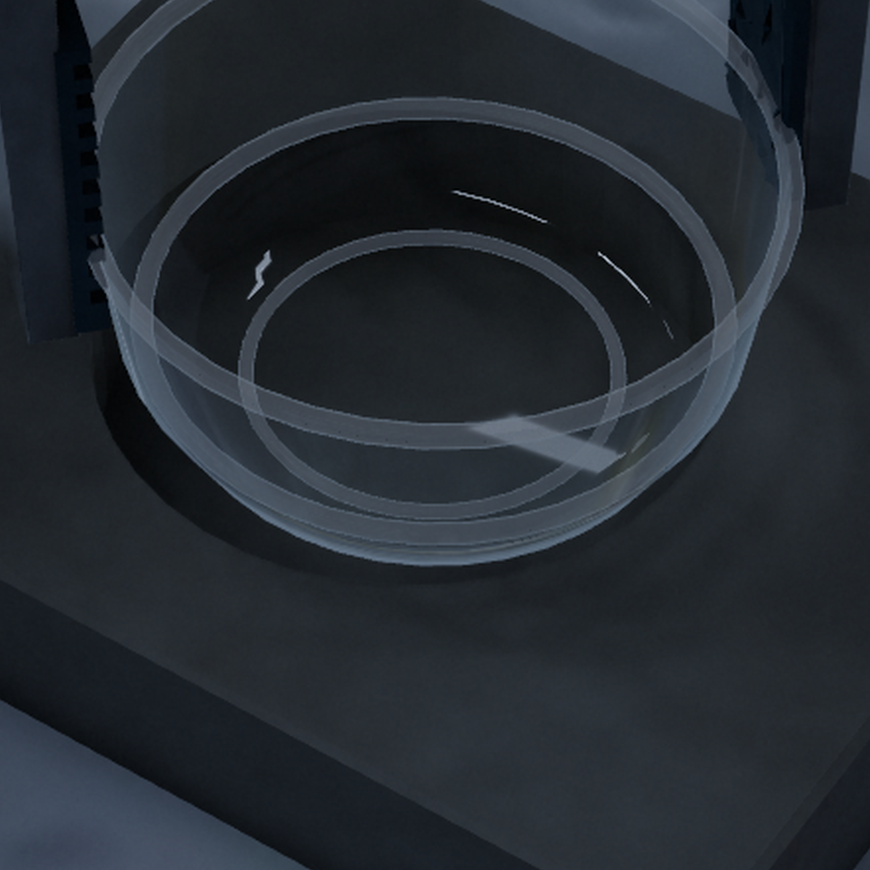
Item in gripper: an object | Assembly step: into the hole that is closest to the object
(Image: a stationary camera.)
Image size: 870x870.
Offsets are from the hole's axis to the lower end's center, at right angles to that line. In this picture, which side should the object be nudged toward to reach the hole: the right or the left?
It should be nudged toward the left.
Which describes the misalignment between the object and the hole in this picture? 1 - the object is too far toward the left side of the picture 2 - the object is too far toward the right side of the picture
2
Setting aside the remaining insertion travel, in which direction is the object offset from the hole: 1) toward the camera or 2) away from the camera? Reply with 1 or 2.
1
